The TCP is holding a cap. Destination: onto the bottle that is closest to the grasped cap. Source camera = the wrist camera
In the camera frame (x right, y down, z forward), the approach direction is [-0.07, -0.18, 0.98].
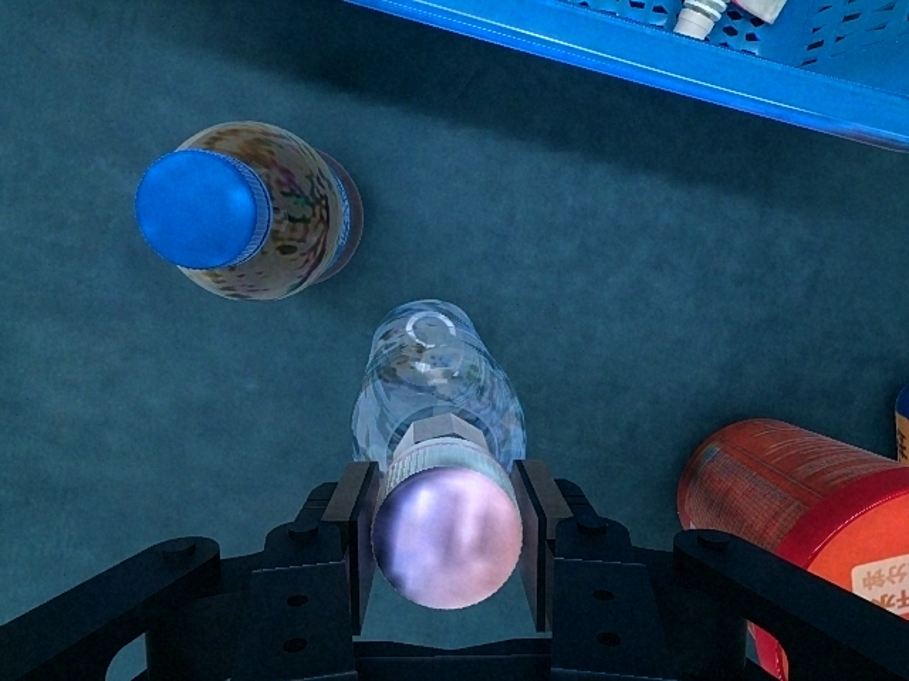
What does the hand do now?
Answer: Tilt the cap's rear end 2° right and 5° away from the camera, pivoting on its leading end. Then guide it straight on.
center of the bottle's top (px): (445, 483)
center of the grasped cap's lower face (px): (446, 504)
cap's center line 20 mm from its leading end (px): (447, 539)
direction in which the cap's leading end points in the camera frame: [-0.02, -0.10, 0.99]
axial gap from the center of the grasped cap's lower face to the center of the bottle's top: 9.9 mm
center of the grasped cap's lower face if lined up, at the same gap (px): (448, 500)
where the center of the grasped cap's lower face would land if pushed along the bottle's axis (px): (444, 487)
